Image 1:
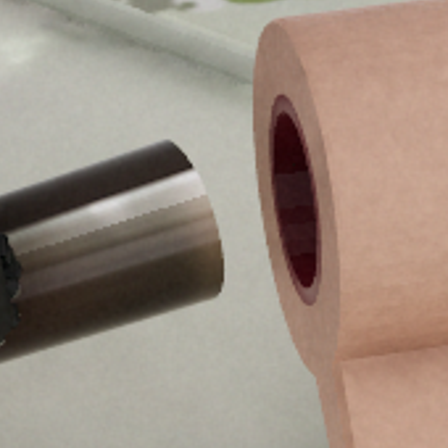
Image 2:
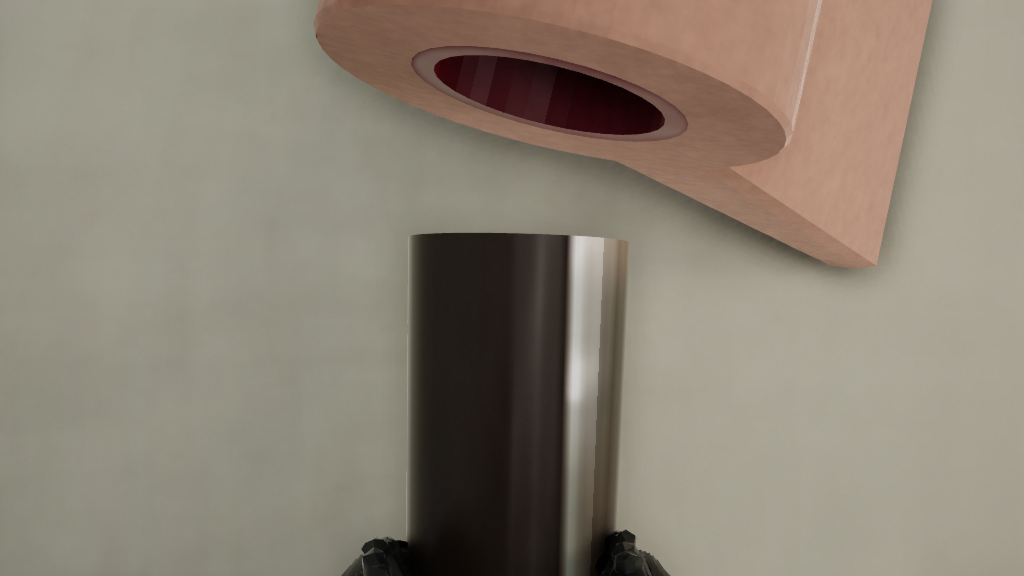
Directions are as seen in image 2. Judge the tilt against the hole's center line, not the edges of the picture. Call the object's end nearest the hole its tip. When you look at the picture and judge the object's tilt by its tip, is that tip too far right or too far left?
The tip is too far left.
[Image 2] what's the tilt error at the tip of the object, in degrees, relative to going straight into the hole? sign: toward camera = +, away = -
+4°
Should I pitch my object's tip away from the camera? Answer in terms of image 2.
Yes.
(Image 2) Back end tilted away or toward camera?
away
